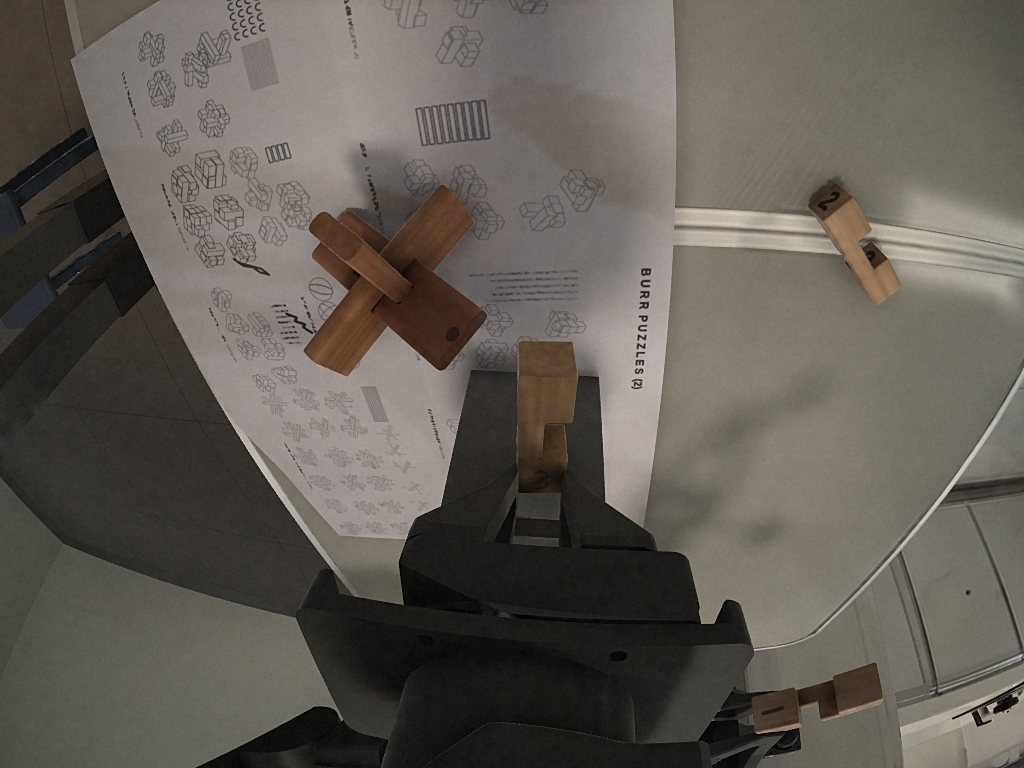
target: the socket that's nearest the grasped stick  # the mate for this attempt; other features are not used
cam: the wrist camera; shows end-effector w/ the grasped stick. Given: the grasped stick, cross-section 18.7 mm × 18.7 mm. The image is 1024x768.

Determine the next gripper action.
Turn the grasped stick 5 degrees clockwise, as seen from its rear end. Then guide it straight in.
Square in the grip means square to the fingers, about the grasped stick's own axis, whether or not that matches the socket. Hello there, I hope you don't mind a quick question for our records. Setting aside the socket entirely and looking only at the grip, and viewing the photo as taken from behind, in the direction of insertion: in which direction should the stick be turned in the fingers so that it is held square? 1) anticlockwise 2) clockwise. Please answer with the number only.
2
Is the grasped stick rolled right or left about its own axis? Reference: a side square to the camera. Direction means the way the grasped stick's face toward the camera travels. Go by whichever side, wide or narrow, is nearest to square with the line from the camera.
Right
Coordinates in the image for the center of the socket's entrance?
[537, 495]
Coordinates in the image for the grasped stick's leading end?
[539, 475]
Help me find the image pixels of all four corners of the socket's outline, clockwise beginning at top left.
[514, 475], [562, 477], [561, 518], [510, 514]
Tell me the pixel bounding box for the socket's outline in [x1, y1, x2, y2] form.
[510, 475, 562, 518]
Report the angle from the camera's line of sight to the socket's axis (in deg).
35
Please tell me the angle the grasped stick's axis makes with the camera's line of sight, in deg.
38
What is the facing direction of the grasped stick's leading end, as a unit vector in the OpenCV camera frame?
[0.00, 0.74, 0.67]
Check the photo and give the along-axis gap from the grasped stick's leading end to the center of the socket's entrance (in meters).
0.0151
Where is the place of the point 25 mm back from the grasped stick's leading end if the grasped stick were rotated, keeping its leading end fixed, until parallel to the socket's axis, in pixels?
[541, 434]
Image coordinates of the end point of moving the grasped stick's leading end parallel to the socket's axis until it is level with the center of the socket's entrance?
[538, 496]
